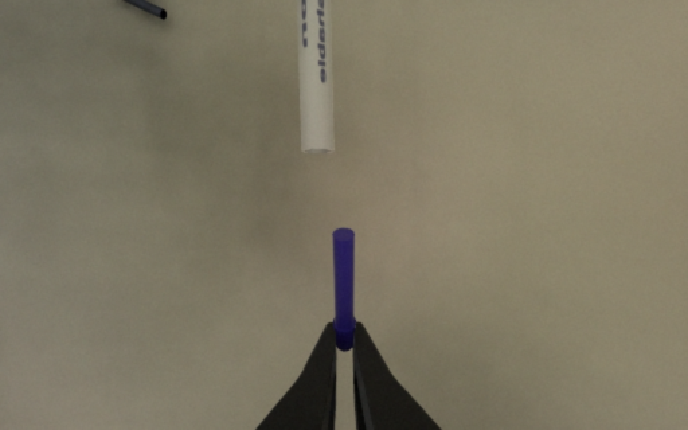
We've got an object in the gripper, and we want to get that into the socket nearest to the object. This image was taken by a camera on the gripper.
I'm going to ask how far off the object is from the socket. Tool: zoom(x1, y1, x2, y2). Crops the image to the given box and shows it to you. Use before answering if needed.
zoom(200, 120, 510, 430)
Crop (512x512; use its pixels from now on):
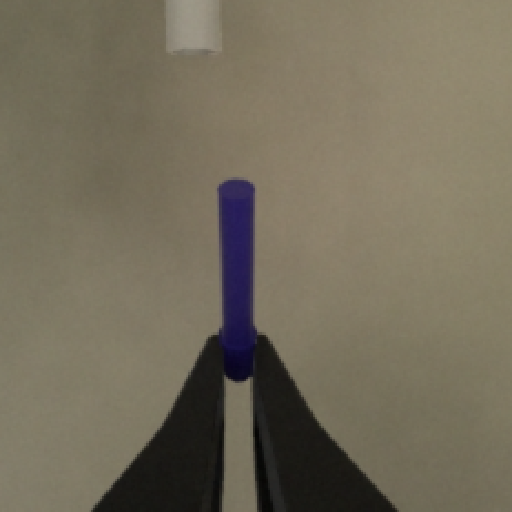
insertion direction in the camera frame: [-0.02, -1.00, -0.08]
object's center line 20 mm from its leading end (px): x=237, y=276
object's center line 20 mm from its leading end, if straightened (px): x=238, y=308
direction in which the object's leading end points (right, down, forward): [-0.01, -0.85, -0.53]
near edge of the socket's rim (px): x=193, y=48
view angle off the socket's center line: 81°
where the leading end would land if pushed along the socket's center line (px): x=233, y=54
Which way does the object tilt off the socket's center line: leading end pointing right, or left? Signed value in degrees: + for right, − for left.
-1
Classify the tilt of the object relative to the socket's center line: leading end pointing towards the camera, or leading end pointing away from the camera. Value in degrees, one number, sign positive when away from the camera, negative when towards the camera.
-28
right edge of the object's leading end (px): x=254, y=188
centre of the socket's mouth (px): x=194, y=52
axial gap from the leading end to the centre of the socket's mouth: 21.6 mm
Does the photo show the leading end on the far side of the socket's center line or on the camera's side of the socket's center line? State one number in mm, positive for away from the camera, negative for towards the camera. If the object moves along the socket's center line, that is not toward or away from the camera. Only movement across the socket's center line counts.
2.6
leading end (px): x=236, y=189
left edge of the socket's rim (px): x=171, y=52
